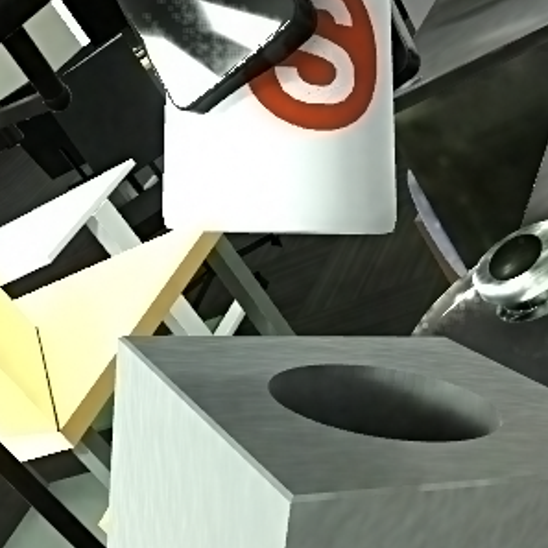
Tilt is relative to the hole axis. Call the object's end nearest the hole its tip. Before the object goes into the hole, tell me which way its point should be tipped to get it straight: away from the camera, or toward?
Away
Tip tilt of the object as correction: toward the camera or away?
As correction, the tip should be tilted 8° away from the camera.
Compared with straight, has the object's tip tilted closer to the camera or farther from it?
Closer to the camera.
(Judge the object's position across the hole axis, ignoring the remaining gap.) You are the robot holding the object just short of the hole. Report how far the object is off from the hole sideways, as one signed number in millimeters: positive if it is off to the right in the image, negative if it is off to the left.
-19.3 mm
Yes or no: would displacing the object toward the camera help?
Yes
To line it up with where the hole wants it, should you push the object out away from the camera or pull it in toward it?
Pull in
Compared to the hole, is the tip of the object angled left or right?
Right.
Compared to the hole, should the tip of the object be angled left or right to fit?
Left.
